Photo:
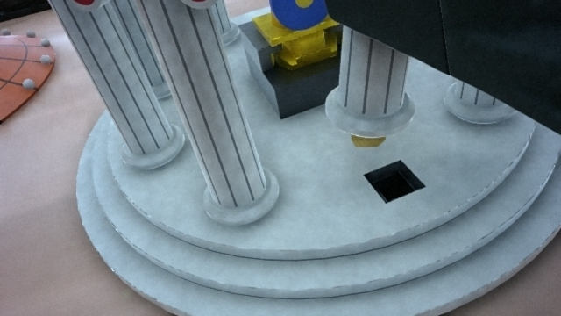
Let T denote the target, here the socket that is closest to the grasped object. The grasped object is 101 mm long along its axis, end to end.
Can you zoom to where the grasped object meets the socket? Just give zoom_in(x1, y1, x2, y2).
zoom_in(270, 60, 480, 270)
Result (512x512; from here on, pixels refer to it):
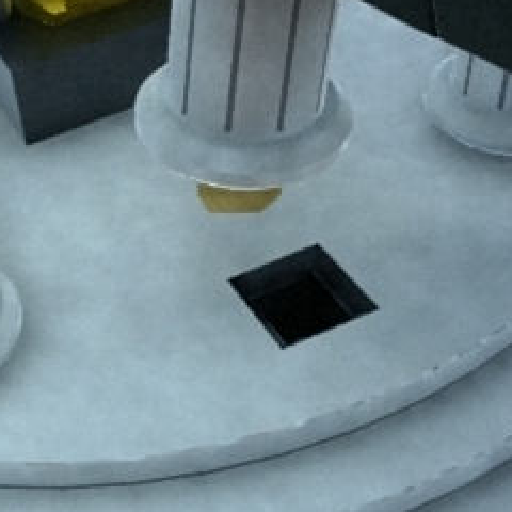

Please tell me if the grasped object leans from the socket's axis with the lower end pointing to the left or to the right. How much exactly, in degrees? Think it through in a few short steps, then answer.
Lower end at (231, 197)
20 mm back along its center line: (246, 73)
If it were straight, that would be at (227, 75)
The difference has a component of 19.0 px to the right
At about 8.31 px/mm, that's 19.0 / 8.31 = 2.3 mm
Its top leans asin(2.3 / 20) = 7° that way, so its lower end points to the left
Final answer: Left, 7°

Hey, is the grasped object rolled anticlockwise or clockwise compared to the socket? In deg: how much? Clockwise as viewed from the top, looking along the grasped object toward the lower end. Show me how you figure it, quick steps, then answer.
Across its lower end, its midline runs from (201, 198) to (262, 196)
Matched to the socket, that would run from (205, 205) to (258, 189)
So it's rolled about 22° clockwise
Final answer: Clockwise, 22°

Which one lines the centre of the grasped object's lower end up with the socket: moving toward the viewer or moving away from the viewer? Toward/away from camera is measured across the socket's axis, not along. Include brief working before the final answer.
Lower end at (231, 197), socket at (300, 293)
Gap along the axis ≈ 14.8 mm
Pushed straight in, it lands at (234, 273)
Its miss has a component of 19.9 px away from the viewer
Scale that way ≈ 4.99 px/mm
Offset = 19.9 / 4.99 = 4.0 mm
Final answer: Toward
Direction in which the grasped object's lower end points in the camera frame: [0.05, 0.73, 0.68]
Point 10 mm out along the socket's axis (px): (302, 242)
